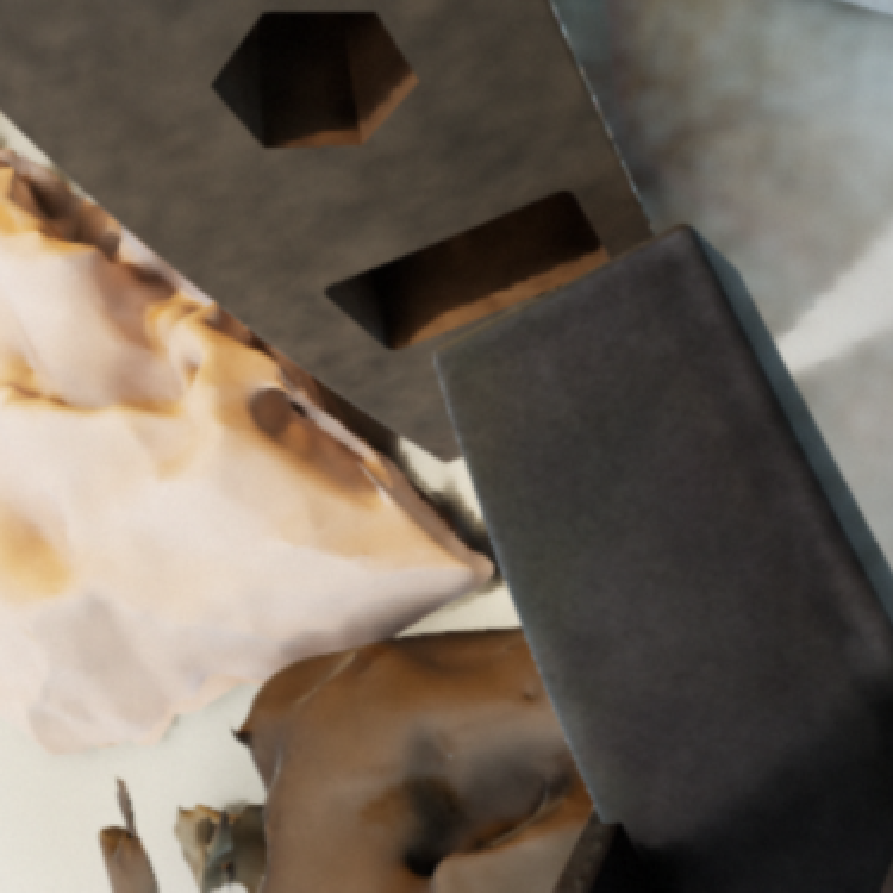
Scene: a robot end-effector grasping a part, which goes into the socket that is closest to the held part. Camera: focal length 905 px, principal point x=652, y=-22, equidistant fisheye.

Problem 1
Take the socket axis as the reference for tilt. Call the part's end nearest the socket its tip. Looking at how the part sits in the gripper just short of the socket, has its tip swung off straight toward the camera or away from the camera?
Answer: Its tip has swung 6° toward the camera.

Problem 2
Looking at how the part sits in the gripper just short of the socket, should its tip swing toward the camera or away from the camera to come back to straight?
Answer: Its tip should swing 6° away from the camera.

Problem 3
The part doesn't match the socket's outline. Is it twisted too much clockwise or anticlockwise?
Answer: anticlockwise

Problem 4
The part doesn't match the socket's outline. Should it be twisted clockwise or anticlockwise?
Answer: clockwise

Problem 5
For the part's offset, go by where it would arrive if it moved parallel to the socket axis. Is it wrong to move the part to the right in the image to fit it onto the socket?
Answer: Yes

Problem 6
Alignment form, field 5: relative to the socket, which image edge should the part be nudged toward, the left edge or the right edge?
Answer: Left edge

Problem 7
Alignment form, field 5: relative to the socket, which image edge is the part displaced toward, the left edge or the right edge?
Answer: Right edge

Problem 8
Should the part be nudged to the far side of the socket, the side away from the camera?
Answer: Yes

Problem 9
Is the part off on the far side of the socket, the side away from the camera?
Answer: No
